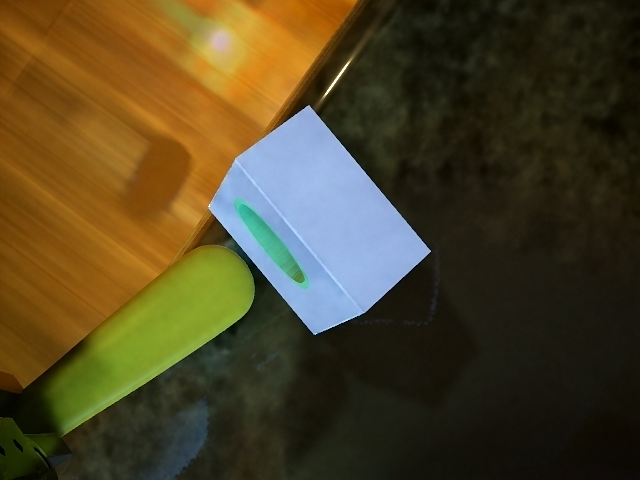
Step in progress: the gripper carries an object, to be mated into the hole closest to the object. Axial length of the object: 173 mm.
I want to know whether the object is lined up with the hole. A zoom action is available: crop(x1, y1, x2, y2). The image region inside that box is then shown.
crop(0, 110, 370, 480)
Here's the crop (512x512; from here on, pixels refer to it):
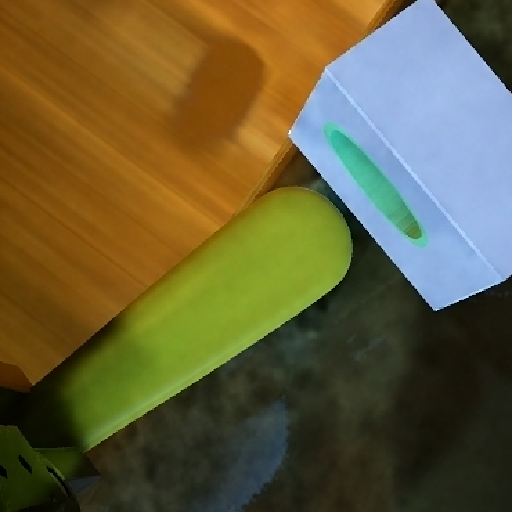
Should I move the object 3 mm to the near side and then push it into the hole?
No. That move goes the wrong way. Swing the object's back end 2.6° toward the bottom of the picture, pivoting on its leading end. Move the object 3 mm to the far side. Then slide it straight in.
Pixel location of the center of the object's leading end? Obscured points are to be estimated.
(338, 211)
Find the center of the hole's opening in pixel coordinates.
(375, 185)
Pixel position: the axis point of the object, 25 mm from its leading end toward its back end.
(238, 284)
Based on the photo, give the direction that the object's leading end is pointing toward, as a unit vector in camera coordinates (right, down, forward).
[0.73, -0.55, 0.40]
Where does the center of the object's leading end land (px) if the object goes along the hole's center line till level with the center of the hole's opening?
(377, 180)
